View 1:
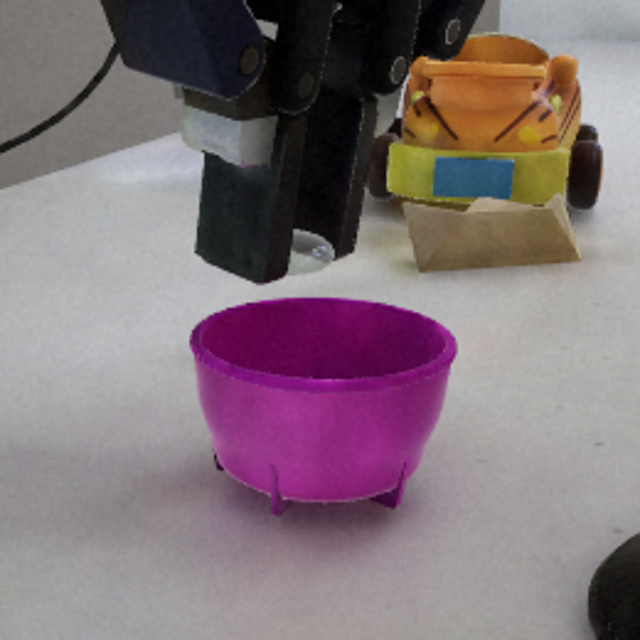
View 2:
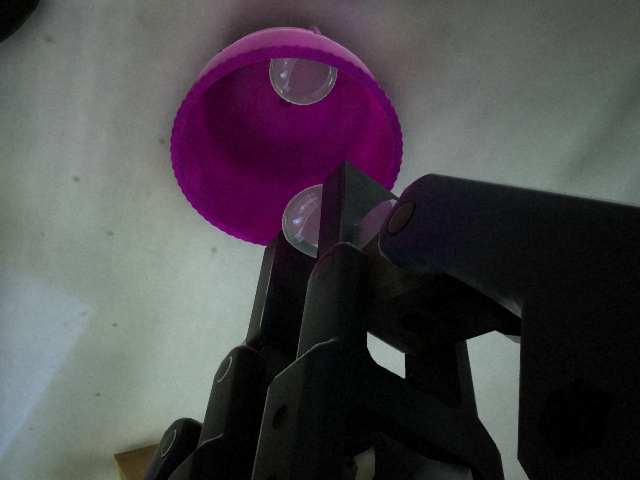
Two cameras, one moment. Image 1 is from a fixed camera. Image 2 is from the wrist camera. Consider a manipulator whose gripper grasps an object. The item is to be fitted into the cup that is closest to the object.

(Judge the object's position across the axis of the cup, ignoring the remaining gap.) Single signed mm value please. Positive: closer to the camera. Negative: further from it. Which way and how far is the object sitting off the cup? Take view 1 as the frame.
-7.2

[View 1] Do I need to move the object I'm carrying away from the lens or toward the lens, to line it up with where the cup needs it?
I need to move it toward the lens.
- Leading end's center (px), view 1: [286, 264]
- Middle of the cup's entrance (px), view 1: [321, 335]
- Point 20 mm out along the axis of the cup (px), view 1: [325, 248]
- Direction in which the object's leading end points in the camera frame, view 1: [0.01, 0.92, 0.39]
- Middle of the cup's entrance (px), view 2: [288, 161]
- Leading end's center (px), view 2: [324, 216]
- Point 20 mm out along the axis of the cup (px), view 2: [290, 209]
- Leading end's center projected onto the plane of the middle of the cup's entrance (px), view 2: [321, 183]
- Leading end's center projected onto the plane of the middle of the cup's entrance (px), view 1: [285, 324]
